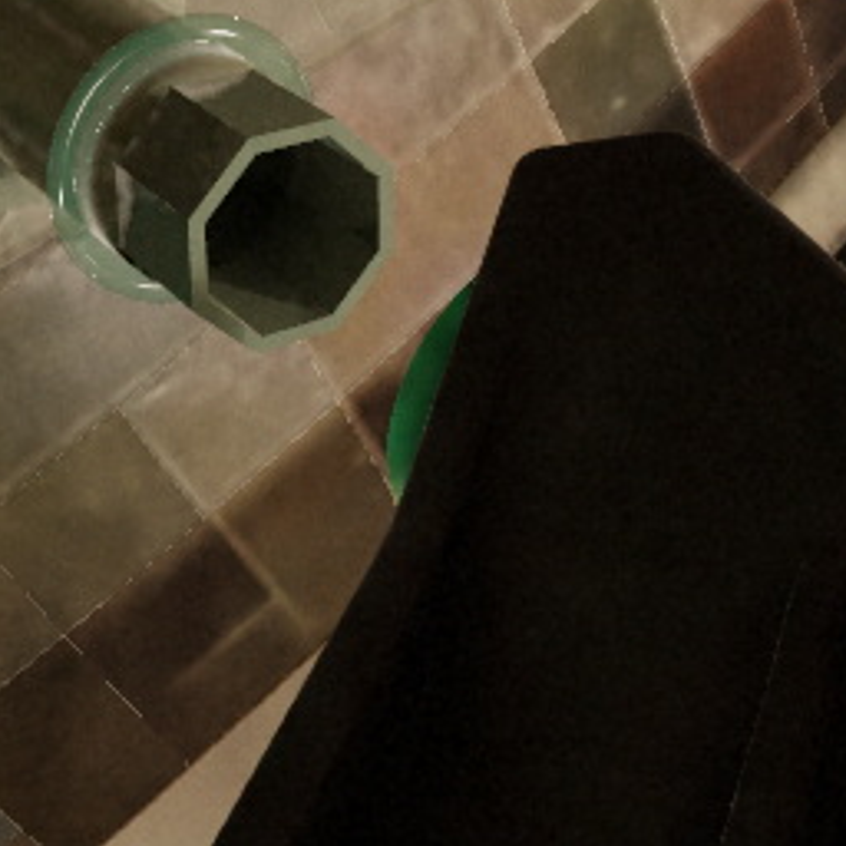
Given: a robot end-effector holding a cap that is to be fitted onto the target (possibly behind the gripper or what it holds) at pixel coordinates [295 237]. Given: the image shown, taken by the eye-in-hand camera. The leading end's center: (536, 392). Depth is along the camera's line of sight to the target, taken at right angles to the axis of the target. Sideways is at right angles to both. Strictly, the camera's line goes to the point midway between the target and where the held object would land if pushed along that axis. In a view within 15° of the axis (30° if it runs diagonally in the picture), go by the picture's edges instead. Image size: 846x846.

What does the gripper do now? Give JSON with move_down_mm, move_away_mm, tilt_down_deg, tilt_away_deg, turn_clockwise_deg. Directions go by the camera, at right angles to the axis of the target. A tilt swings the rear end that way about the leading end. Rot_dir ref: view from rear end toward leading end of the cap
{"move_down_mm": 0.4, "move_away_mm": -3.1, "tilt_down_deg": -1, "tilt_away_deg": -1, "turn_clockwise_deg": 0}
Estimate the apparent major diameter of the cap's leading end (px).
368
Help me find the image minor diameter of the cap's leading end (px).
232
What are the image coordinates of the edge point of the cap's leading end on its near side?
(429, 322)
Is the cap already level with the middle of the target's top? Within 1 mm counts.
no
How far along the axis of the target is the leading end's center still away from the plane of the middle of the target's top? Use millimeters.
26 mm
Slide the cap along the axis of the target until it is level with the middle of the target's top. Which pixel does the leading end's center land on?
(323, 250)
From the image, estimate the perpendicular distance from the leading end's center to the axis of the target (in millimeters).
3
